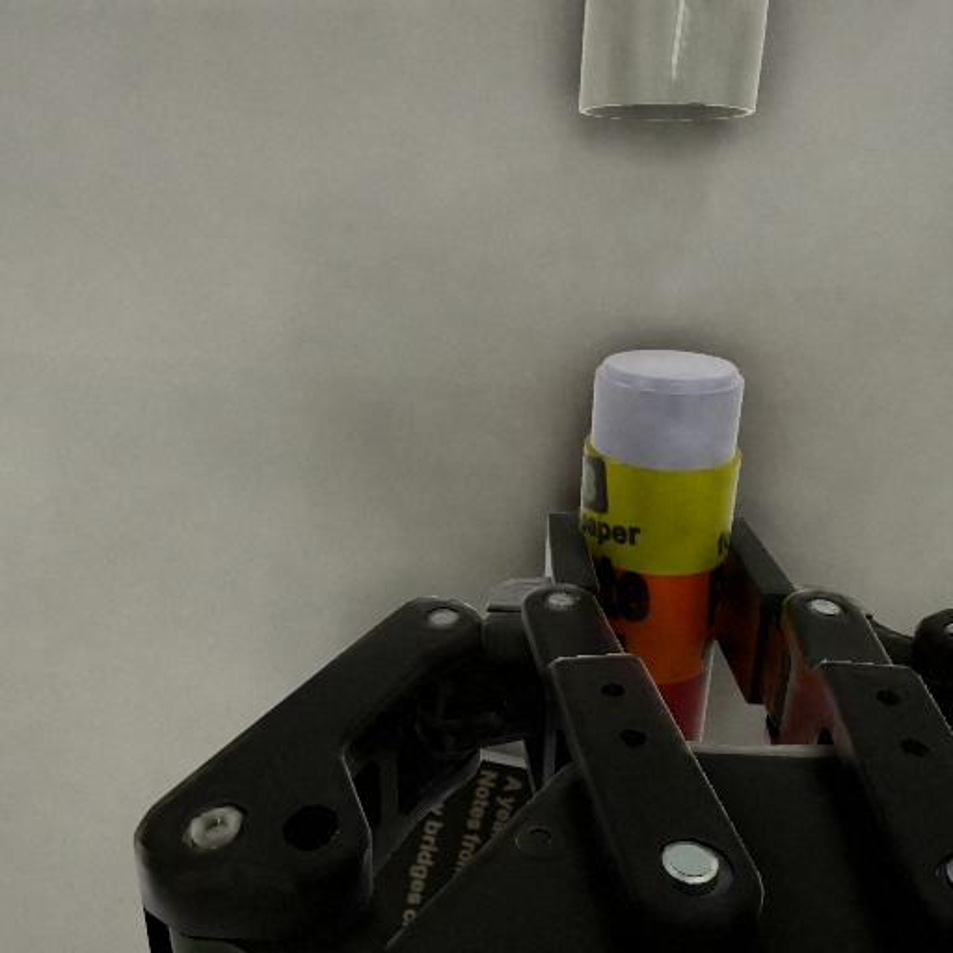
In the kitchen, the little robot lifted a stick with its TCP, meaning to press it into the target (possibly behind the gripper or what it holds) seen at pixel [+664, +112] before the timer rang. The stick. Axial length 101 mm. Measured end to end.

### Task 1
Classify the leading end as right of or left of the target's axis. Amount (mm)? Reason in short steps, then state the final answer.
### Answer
Leading end at [669, 363], target at [664, 112]
Gap along the axis ≈ 42.2 mm
Pushed straight in, it lands at [696, 111]
Its miss has a component of 31.5 px right
Scale that way ≈ 6.12 px/mm
Offset = 31.5 / 6.12 = 5.1 mm
So: right, 5.1 mm
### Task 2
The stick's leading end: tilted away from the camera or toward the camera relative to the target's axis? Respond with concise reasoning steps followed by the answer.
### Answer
If it were straight, the stick would be seen about 101° from end-on
It's seen about 103° from end-on
Its rear end leans 103 - 101 = 2° away from the camera, so its leading end points toward the camera
So: toward
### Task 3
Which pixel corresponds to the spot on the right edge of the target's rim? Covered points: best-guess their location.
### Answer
[748, 112]
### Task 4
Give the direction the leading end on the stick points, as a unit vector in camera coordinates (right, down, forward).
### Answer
[0.01, -0.93, -0.37]
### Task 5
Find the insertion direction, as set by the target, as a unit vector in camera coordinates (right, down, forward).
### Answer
[0.02, -0.94, -0.33]
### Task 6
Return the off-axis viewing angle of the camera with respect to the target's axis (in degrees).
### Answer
85°
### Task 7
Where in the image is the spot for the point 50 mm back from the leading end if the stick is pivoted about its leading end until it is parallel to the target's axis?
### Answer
[644, 605]
